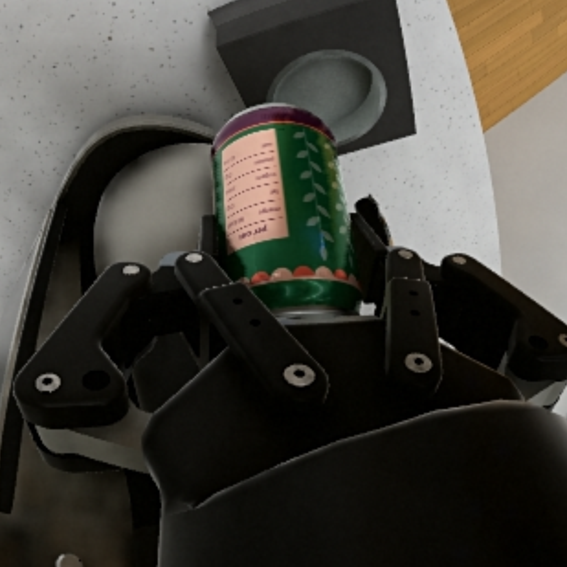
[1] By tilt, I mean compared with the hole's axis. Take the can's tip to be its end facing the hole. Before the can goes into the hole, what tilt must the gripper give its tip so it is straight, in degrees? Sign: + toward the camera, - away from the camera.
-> -5°

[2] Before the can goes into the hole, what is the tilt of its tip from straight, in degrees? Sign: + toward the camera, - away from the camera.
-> +5°

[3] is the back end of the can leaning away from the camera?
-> yes

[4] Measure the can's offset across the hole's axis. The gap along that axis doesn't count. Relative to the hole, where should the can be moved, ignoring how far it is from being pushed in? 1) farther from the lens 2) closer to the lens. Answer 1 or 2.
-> 1

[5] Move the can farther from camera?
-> Yes

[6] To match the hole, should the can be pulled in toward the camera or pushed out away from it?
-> Pushed out

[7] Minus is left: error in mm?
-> -31.8 mm

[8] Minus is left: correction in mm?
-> 31.8 mm

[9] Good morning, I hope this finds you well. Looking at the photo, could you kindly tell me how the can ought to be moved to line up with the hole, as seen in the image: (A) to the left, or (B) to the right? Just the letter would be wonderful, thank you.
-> B
